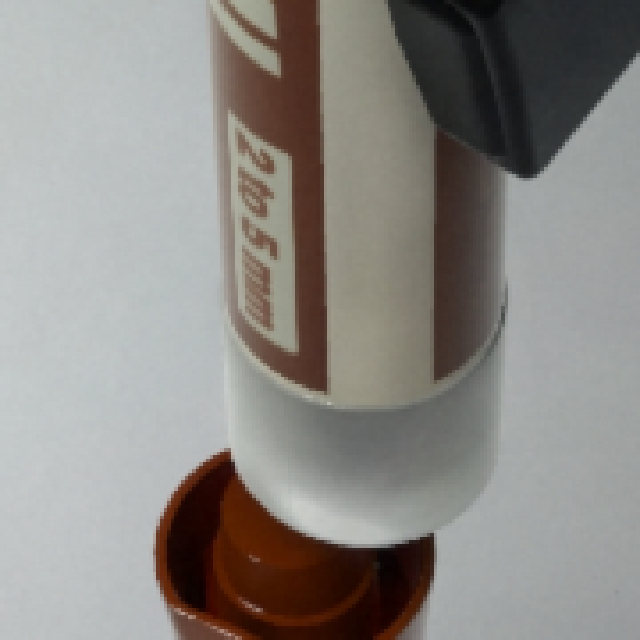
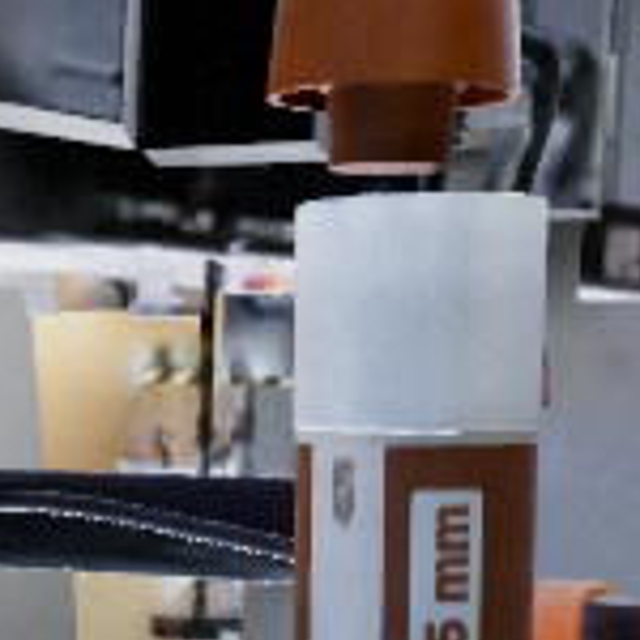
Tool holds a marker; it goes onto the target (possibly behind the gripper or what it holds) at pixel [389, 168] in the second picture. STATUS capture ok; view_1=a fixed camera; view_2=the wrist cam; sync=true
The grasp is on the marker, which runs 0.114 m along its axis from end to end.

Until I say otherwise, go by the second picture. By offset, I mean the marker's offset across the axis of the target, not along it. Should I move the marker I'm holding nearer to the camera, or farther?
I should move it farther.
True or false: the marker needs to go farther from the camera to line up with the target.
True
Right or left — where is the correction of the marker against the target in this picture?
Left
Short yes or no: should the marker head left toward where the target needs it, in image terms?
Yes
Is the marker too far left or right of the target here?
right
